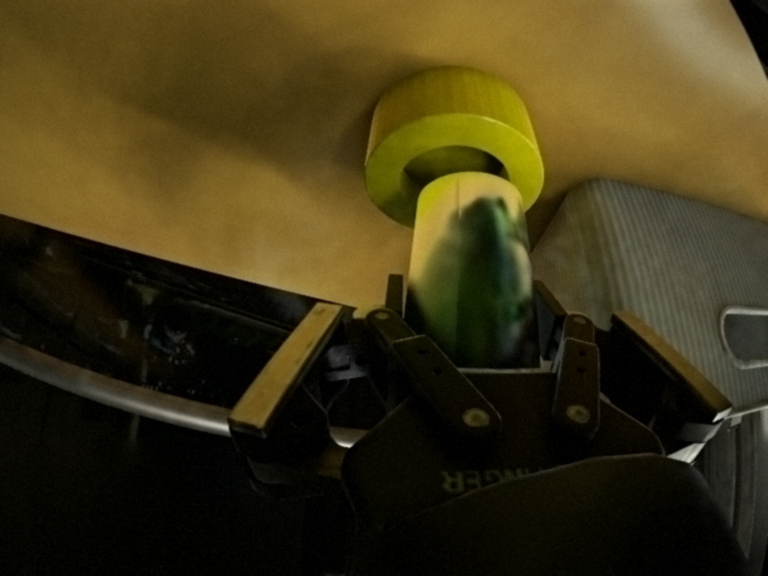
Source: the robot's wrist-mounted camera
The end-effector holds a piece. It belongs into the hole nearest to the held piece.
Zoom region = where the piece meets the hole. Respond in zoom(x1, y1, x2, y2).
zoom(320, 80, 630, 390)
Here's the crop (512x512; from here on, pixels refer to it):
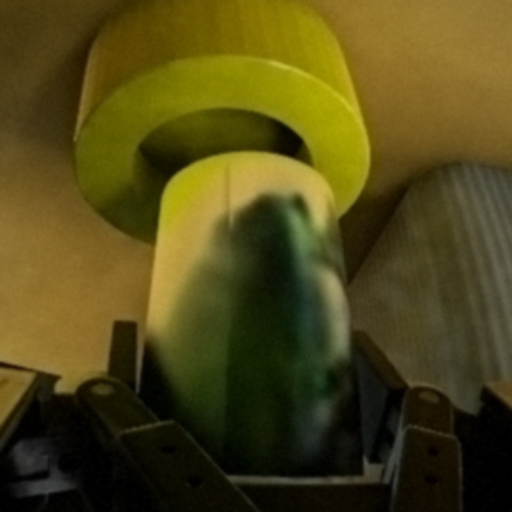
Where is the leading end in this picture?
(247,192)
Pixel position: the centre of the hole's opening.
(222,175)
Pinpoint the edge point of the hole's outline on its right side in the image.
(313,172)
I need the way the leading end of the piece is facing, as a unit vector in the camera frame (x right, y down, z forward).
[0.07, -0.97, 0.25]
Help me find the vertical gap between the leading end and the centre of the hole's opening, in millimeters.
5 mm
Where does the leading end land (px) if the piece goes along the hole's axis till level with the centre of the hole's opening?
(246,180)
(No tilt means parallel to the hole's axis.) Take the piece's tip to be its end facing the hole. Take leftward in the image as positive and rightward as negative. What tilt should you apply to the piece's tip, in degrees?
2°
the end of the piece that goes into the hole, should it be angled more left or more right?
left
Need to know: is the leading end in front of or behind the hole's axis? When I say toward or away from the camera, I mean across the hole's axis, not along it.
behind
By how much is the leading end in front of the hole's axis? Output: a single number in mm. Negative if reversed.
-3
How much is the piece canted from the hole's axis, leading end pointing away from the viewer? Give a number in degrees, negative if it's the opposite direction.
-10
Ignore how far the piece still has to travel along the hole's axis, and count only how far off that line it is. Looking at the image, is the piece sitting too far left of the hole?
No
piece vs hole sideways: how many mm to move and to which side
7 mm, left
